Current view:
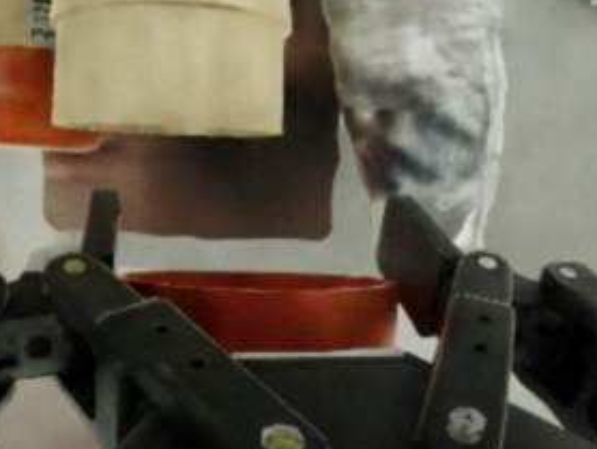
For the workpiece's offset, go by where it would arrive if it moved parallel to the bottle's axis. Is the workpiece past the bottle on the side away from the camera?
No
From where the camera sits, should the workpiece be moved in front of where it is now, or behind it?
behind
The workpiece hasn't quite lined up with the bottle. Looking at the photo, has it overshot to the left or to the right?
It has overshot to the right.
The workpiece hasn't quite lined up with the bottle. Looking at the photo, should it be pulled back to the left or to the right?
It should be pulled back to the left.
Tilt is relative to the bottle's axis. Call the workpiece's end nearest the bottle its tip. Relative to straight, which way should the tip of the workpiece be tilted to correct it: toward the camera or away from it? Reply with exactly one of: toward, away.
toward
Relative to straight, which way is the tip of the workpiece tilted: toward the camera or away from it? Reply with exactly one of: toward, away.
away
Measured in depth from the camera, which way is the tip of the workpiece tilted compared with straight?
Away from the camera
